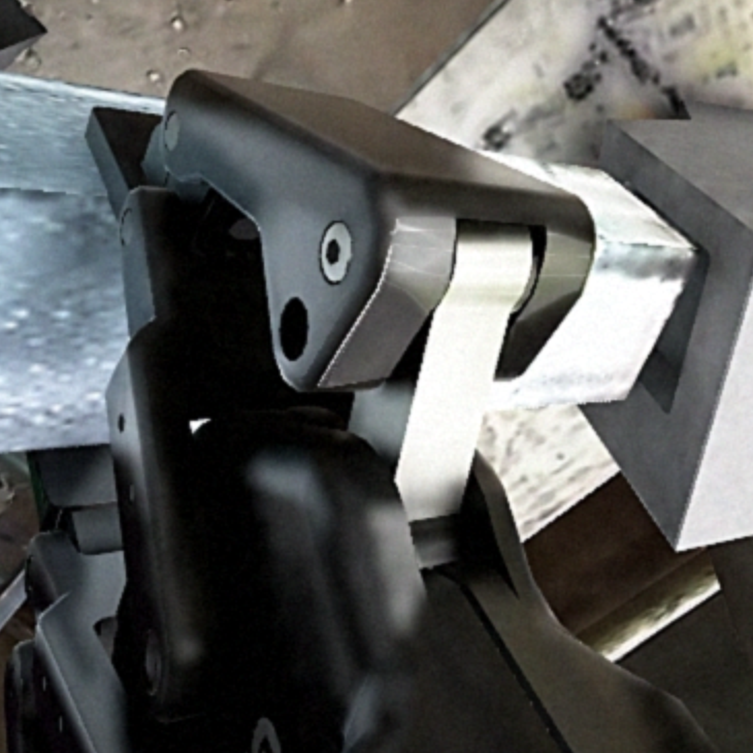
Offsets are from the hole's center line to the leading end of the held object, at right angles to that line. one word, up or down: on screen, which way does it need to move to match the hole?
down
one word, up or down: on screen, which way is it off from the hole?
up
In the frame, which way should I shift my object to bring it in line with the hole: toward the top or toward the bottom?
bottom
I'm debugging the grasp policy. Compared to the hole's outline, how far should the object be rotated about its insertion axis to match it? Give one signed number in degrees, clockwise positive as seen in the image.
-4°
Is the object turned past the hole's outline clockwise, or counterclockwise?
clockwise
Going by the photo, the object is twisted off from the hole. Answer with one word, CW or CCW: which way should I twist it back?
CCW
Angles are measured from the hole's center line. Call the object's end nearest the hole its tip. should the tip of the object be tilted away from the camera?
no
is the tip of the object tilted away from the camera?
yes
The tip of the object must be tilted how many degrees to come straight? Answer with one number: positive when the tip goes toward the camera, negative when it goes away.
+18°
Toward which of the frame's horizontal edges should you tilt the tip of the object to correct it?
Toward the top edge
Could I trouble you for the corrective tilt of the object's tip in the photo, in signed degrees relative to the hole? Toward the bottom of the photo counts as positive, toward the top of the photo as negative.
-4°
